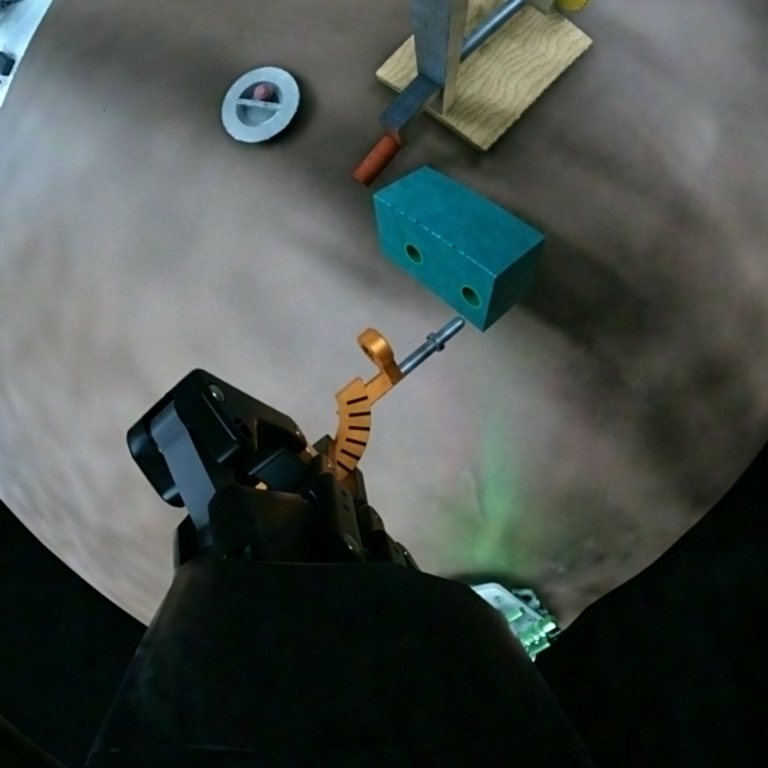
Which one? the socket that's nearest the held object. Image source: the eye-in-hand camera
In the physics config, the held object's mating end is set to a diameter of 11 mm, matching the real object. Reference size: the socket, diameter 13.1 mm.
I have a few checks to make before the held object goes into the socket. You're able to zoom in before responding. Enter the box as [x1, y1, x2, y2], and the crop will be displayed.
[410, 270, 520, 380]
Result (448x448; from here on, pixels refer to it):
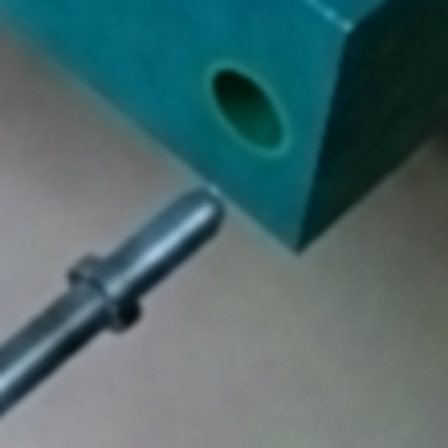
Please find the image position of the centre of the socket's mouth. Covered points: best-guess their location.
(247, 109)
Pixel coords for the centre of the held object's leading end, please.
(213, 202)
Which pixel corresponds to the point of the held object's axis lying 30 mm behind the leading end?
(49, 340)
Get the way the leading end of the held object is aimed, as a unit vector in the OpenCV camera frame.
[0.76, -0.64, 0.15]
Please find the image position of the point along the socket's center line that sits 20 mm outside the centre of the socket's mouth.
(148, 189)
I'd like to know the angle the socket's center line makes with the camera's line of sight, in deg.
59°
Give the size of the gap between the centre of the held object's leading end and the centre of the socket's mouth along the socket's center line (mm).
15 mm
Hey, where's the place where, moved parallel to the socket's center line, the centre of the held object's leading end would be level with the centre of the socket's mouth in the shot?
(286, 141)
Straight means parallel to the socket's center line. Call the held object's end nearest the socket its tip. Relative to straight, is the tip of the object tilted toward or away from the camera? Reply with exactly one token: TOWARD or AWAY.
TOWARD
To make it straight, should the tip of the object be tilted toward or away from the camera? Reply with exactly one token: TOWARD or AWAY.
AWAY
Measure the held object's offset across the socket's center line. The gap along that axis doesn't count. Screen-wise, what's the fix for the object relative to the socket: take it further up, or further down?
Take it further up on the screen.
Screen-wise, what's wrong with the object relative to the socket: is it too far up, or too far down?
It's too far down on the screen.
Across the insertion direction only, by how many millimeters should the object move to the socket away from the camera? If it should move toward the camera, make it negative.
+3 mm
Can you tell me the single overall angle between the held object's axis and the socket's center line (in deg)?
4°
